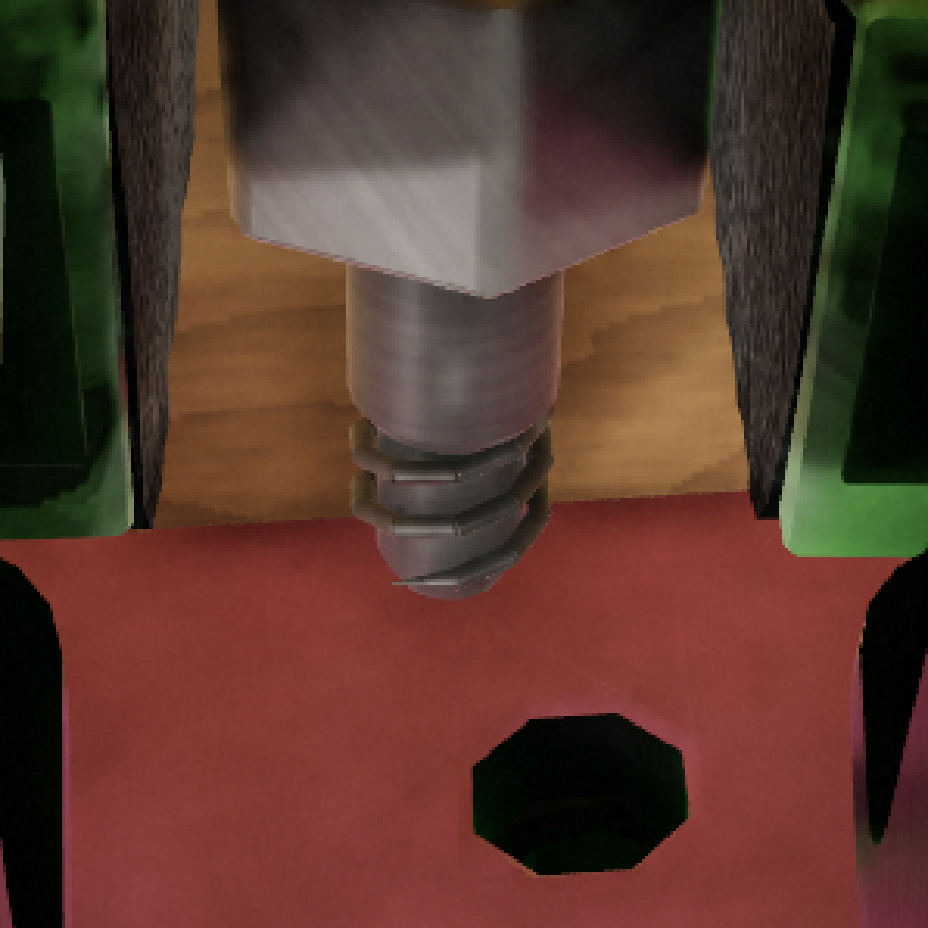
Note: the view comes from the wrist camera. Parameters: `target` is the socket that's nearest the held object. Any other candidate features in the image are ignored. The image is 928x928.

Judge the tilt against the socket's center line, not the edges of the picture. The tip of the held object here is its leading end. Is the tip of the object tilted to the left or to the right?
The tip is tilted to the left.
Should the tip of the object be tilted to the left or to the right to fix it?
The tip should be tilted to the right.
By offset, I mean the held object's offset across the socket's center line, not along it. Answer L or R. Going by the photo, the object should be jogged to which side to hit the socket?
R
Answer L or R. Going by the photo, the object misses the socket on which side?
L
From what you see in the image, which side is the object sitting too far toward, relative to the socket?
The left
